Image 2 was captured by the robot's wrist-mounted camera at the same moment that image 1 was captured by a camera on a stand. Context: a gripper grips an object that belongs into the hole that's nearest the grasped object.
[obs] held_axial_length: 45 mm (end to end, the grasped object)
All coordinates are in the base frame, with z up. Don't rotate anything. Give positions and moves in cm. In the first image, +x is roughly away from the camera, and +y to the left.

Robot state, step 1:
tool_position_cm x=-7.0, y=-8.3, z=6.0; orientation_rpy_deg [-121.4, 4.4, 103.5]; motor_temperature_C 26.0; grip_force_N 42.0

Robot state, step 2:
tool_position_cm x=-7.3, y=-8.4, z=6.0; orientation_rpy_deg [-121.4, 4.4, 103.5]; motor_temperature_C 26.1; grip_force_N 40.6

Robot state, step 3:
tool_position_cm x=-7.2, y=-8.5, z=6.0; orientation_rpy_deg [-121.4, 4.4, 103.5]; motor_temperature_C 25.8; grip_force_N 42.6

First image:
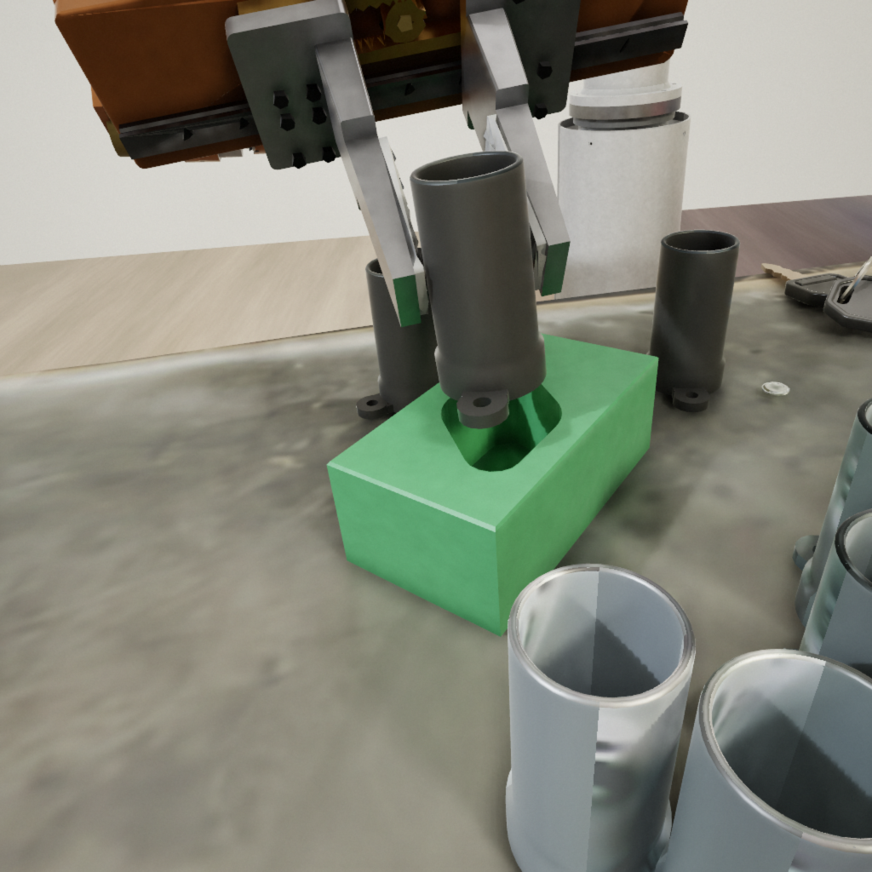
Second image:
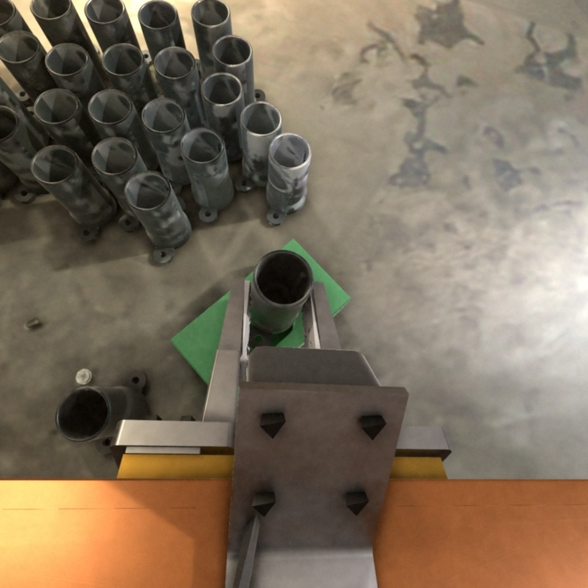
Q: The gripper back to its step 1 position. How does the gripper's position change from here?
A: x=0.2, y=0.2, z=0.0
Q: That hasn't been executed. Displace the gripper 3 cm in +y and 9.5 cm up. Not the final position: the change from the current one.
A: x=0.0, y=3.0, z=9.5
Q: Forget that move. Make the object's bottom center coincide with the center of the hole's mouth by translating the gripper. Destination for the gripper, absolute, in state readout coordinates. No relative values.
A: x=-7.1, y=-8.6, z=5.0
